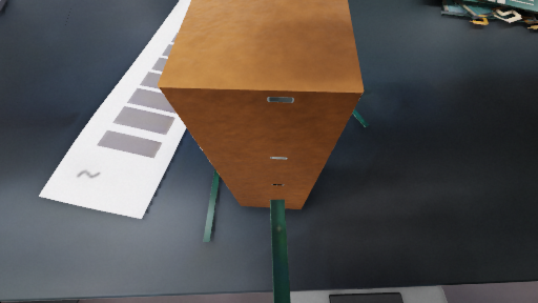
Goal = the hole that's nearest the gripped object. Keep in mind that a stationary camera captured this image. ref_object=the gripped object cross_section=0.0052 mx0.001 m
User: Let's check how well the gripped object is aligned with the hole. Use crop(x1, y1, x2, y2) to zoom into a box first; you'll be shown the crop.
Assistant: crop(200, 100, 390, 290)
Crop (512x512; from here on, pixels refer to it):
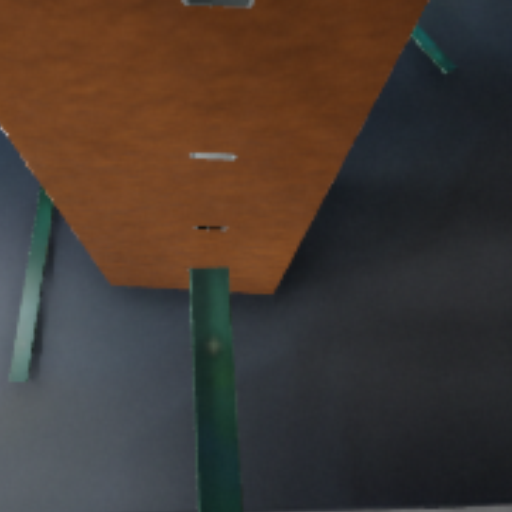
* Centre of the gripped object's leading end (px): [208, 268]
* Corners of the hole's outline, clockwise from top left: [192, 152], [233, 154], [233, 159], [193, 157]
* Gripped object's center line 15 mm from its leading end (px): [214, 394]
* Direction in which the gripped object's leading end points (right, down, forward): [-0.04, -0.94, 0.34]
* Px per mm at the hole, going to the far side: 2.9
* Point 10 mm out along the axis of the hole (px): [210, 223]
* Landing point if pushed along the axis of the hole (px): [214, 156]
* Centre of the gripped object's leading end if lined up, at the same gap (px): [208, 268]
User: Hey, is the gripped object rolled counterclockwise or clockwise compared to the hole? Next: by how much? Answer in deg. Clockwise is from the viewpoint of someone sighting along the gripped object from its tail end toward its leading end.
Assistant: Can't tell exactly from this view: somewhere between 20 degrees clockwise and 14 degrees counterclockwise. A closer look or another angle would help.
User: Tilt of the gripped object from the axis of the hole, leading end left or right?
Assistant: Left
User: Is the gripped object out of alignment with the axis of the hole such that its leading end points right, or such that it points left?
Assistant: Left
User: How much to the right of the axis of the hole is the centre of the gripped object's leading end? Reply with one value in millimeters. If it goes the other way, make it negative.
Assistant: 0.1
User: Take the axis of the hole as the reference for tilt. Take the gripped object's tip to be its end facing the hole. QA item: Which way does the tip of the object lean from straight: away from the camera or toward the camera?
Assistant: The tip leans 7° toward the camera.
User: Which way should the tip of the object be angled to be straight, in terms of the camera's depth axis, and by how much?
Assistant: Away from the camera, 7°
